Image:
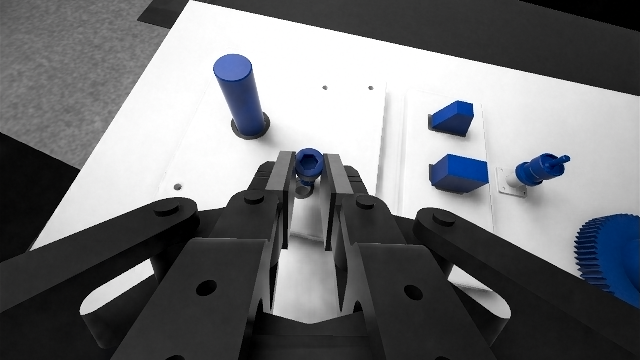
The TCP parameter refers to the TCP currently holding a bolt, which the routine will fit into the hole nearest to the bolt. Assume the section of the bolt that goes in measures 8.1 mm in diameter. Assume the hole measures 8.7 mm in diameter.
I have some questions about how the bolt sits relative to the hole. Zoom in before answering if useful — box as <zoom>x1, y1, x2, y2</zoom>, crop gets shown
<zoom>270, 120, 370, 220</zoom>
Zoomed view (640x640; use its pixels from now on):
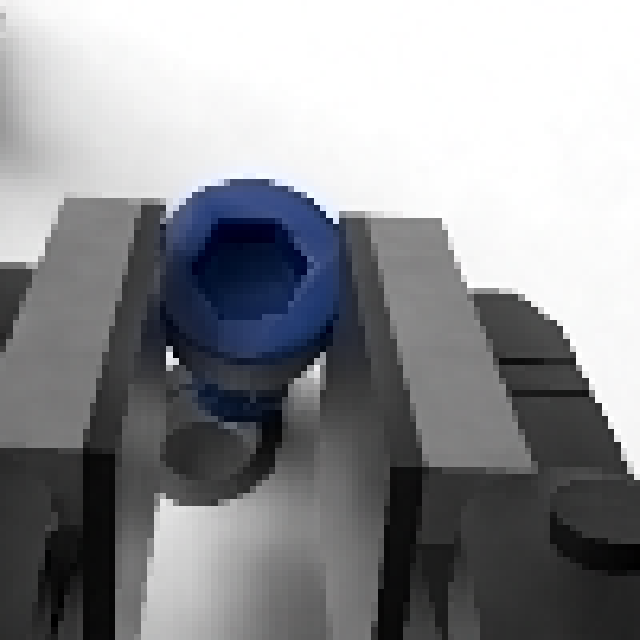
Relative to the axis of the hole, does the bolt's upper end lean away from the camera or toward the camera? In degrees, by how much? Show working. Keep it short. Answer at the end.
Bottom at (240, 378)
20 mm back along its center line: (247, 306)
If it were straight, that would be at (251, 273)
The difference has a component of 32.7 px toward the camera
At about 12.98 px/mm, that's 32.7 / 12.98 = 2.5 mm
Its upper end leans asin(2.5 / 20) = 7° that way, so its bottom points away from the camera
Answer: Toward, 7 degrees
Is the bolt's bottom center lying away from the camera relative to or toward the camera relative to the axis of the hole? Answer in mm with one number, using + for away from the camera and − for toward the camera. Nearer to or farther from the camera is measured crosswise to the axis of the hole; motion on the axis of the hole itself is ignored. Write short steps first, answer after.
Bottom at (240, 378), hole at (206, 430)
Gap along the axis ≈ 1.9 mm
Pushed straight in, it lands at (240, 387)
Its miss has a component of 46.2 px away from the camera
Scale that way ≈ 11.27 px/mm
Offset = 46.2 / 11.27 = 4.1 mm
Answer: 4.1
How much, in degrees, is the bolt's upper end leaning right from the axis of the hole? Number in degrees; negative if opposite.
0
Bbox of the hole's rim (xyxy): [152, 381, 259, 481]
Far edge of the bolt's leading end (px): (244, 330)
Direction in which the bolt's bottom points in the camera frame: [-0.07, 0.25, 0.97]
